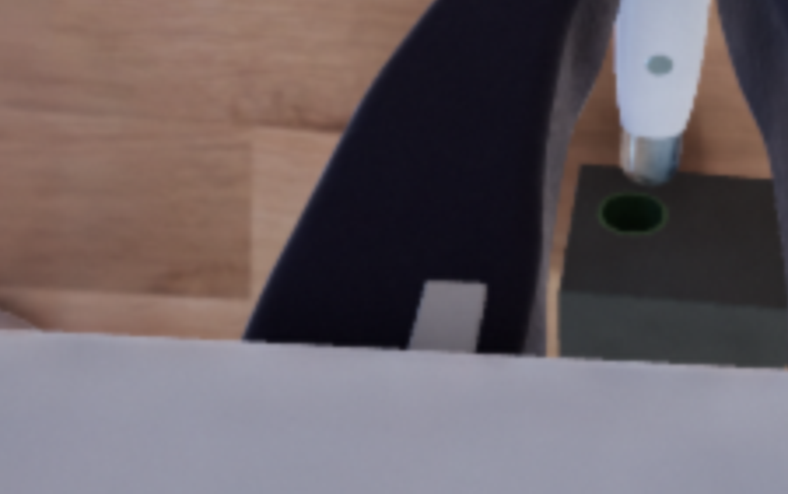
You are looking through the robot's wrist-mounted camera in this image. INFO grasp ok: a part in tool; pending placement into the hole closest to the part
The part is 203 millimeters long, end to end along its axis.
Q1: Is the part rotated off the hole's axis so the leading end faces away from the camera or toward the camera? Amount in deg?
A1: away, 1°
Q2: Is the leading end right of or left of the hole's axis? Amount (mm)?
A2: right, 3.0 mm
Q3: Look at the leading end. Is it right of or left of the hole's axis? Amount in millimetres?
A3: right, 3.0 mm
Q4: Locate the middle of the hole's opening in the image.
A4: (632, 213)
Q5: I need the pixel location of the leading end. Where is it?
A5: (648, 180)
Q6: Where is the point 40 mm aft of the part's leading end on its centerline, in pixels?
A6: (660, 36)
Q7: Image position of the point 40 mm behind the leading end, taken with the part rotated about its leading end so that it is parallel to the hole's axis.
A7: (660, 34)
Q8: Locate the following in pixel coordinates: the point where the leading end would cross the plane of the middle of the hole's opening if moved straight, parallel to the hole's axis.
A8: (646, 214)
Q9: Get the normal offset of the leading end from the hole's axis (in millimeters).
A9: 3.0 mm
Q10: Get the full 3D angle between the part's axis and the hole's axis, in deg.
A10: 1°
